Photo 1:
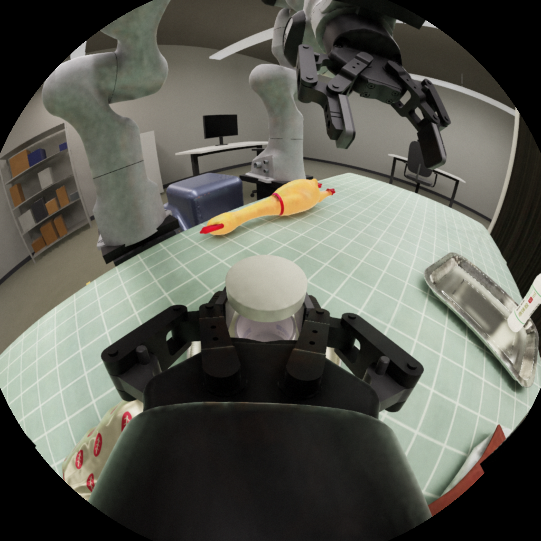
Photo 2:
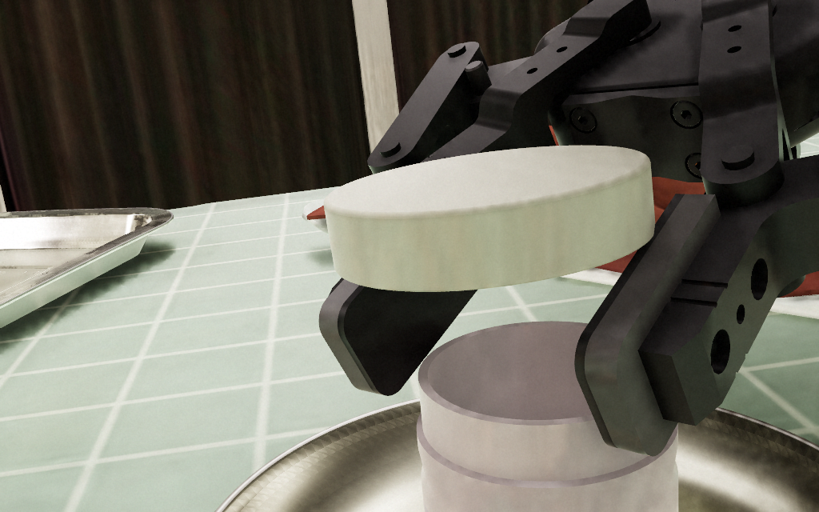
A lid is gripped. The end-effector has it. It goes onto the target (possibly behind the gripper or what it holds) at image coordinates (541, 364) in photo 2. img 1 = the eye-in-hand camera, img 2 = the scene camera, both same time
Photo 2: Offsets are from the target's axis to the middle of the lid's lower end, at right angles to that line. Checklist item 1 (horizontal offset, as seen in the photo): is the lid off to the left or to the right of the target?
Left
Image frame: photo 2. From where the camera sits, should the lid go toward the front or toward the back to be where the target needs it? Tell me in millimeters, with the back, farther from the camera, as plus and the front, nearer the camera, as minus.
+7.7 mm
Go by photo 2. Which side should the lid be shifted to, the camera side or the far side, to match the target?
The far side, 7.7 mm.
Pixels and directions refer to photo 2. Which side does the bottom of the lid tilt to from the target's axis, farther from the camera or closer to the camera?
Closer
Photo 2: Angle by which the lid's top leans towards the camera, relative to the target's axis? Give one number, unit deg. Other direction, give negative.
-2
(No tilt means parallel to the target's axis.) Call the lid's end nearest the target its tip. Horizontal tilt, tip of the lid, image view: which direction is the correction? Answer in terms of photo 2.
Left
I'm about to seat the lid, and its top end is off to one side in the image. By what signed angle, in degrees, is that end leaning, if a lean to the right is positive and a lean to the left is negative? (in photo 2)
-3°
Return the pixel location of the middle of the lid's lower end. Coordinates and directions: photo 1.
(266, 290)
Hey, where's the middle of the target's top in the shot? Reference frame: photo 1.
(264, 325)
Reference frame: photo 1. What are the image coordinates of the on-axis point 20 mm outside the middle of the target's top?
(264, 308)
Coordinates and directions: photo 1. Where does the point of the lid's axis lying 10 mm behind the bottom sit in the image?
(266, 279)
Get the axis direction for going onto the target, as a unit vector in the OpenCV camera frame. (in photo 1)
[0.01, 0.78, 0.63]
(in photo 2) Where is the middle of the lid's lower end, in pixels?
(491, 242)
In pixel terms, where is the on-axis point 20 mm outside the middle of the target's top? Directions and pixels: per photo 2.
(534, 260)
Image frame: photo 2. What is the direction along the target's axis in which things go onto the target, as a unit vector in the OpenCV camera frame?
[0.10, 0.95, 0.28]
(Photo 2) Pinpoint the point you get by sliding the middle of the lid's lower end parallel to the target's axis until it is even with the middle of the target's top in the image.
(502, 385)
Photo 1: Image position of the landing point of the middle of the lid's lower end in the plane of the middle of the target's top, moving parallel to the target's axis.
(266, 314)
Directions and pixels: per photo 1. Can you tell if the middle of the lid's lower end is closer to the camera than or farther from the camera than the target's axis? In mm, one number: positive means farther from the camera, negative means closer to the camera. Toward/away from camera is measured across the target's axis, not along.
10.3
